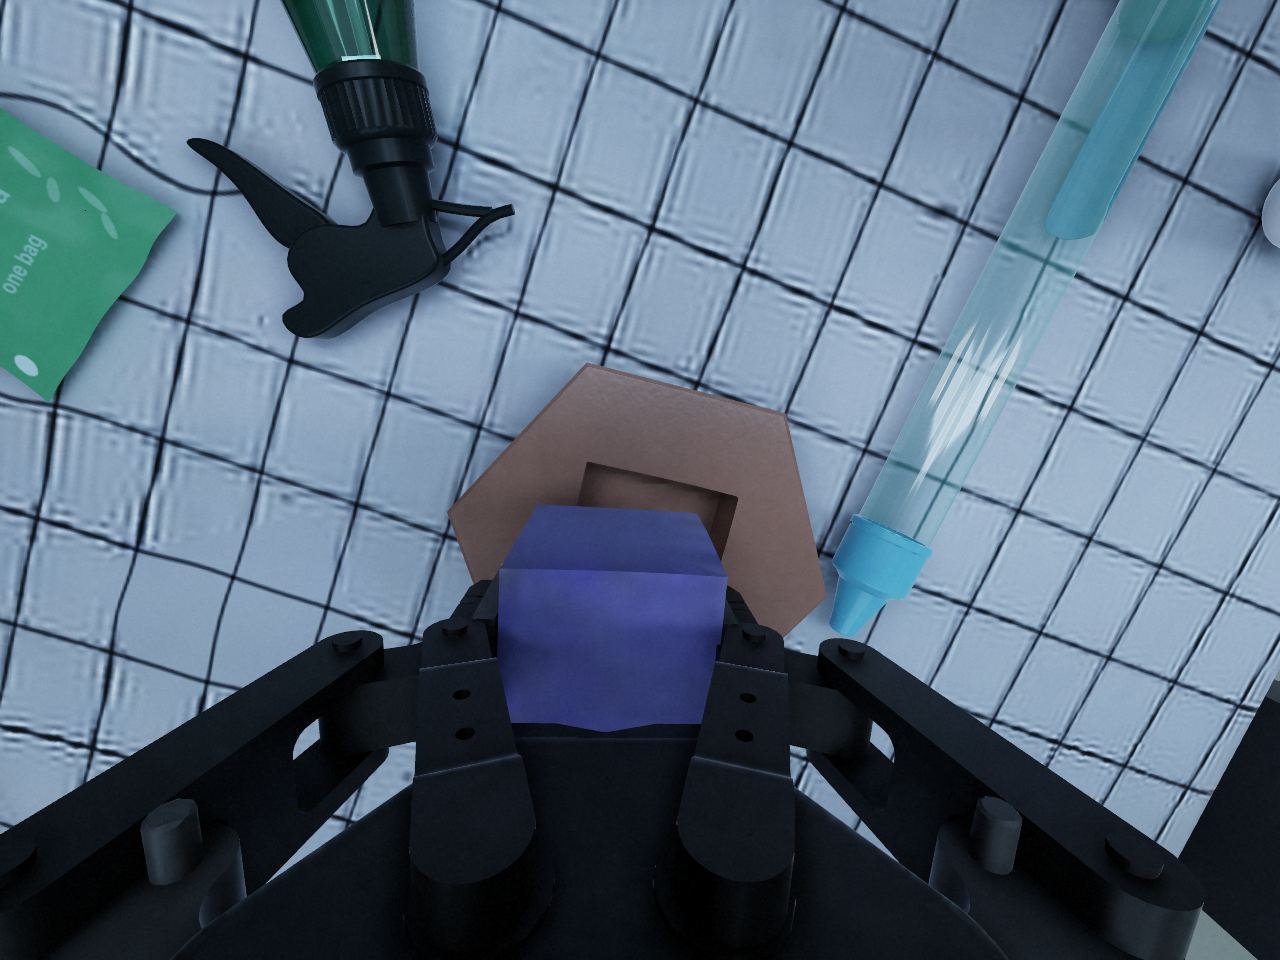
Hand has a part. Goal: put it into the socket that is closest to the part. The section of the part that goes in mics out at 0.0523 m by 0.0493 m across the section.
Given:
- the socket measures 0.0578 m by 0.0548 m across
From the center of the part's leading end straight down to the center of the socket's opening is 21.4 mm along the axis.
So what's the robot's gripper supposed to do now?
Swing the part's tail end 2.1° nearer to the camera, pivoting on its leading end. Twist it 10.1° clockwise, as seen from its tail end. Move the part 11 mm to the right. Then slide it straight in.

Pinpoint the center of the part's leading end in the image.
(613, 586)

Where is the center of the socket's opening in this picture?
(644, 556)

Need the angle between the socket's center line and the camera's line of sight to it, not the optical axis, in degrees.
19.3

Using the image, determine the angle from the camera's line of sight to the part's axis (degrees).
24.2

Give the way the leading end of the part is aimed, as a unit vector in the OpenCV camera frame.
[-0.06, -0.22, 0.97]

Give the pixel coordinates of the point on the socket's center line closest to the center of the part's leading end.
(648, 578)

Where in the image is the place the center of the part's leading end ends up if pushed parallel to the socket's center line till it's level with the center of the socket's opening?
(612, 563)
